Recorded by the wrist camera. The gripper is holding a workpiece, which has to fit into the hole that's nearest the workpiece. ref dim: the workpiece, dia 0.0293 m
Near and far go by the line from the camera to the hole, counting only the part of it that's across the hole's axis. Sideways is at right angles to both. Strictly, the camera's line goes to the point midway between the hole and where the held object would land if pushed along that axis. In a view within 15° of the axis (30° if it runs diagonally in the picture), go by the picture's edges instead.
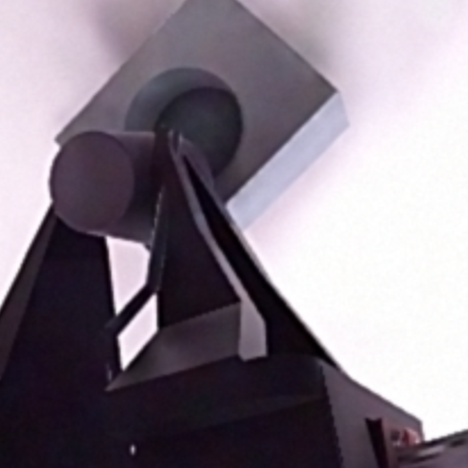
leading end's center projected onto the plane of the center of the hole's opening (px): (167, 192)
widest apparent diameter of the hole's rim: 125 px
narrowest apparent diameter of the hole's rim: 116 px
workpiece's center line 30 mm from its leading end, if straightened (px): (111, 174)
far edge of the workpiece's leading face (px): (115, 166)
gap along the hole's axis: 5.7 mm
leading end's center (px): (160, 189)

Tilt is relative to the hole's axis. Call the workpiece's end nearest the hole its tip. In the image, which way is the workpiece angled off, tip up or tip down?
Tip up

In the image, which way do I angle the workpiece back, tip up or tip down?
Tip down
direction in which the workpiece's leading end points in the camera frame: [0.44, 0.08, 0.90]

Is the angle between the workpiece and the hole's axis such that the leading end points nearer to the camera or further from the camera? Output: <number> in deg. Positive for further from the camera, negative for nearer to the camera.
-3

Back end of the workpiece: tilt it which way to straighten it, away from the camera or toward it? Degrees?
Toward the camera, 3°
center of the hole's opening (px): (181, 127)

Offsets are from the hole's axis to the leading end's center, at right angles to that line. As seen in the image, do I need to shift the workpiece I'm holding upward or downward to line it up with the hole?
upward

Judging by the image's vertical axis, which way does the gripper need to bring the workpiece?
Up
